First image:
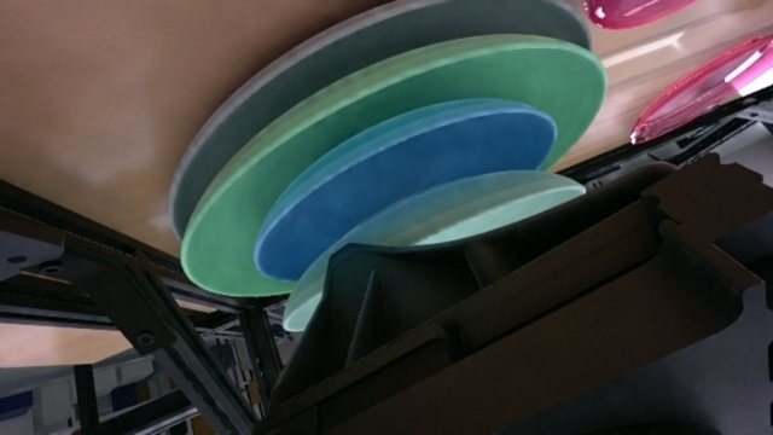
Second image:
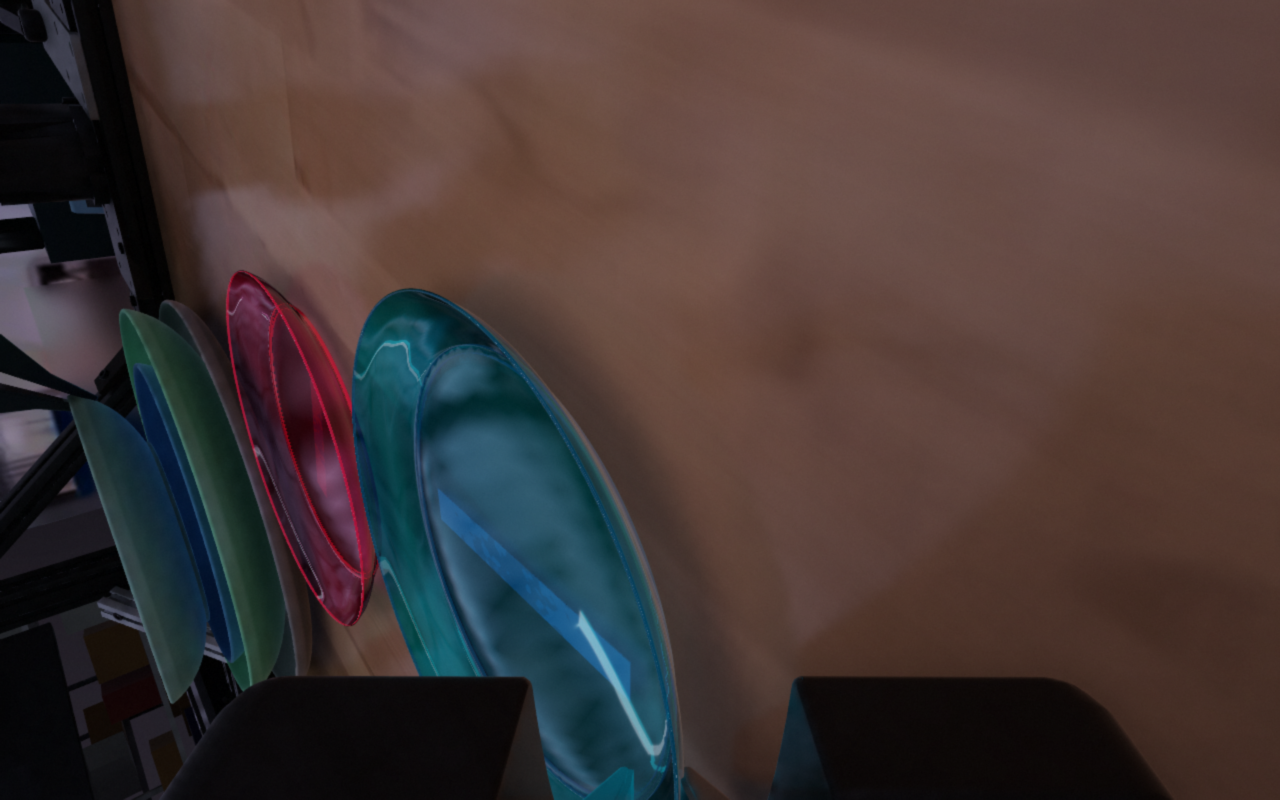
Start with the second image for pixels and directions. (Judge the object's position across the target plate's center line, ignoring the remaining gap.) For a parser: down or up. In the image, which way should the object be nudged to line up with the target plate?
up
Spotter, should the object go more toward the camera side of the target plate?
Yes
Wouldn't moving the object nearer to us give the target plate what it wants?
Yes
